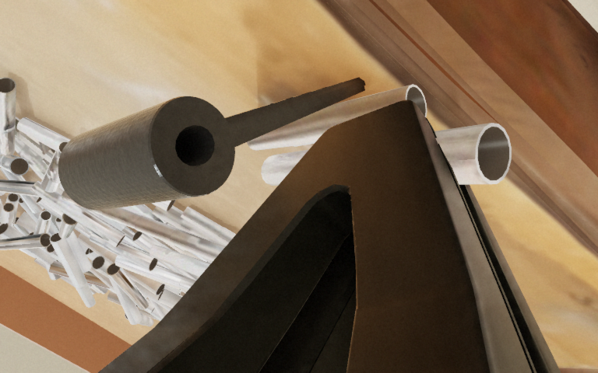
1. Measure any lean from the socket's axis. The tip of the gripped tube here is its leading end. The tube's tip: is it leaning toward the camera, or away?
away
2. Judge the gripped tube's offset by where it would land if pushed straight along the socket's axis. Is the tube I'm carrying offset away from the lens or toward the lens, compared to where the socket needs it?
It's offset away from the lens.
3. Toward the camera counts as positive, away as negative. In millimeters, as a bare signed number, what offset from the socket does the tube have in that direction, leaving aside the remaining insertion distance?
-6
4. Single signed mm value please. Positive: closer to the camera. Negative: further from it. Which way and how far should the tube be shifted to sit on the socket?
6
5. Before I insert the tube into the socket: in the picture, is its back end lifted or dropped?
Dropped
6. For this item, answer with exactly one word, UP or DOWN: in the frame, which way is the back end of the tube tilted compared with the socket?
DOWN
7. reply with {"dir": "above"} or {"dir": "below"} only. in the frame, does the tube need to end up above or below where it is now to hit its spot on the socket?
{"dir": "above"}
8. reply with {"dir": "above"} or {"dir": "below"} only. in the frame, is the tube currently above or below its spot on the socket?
{"dir": "below"}
